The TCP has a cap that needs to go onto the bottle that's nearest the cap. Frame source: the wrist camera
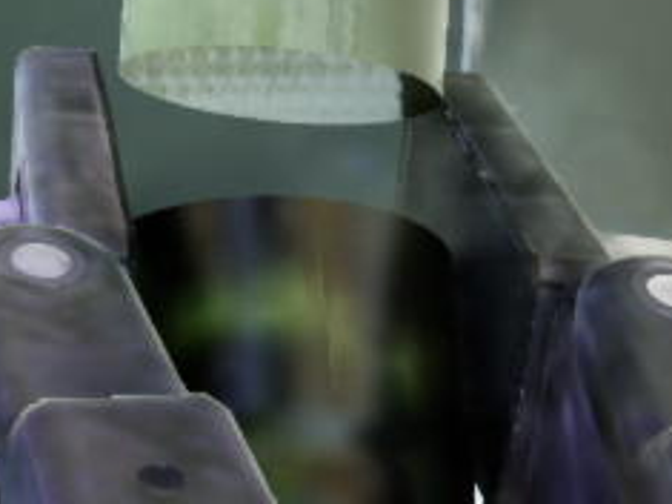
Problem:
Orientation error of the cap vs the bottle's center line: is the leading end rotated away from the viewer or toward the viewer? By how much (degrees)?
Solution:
away, 14°

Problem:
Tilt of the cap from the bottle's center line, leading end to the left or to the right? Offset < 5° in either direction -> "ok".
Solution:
left

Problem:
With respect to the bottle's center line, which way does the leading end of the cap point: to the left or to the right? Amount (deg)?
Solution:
left, 7°
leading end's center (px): [265, 271]
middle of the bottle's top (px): [277, 87]
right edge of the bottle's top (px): [442, 102]
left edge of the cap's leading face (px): [82, 270]
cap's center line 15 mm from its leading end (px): [275, 452]
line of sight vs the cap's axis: 68°
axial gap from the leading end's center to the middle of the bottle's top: 15 mm
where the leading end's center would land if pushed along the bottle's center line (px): [277, 93]
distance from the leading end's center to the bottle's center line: 2 mm
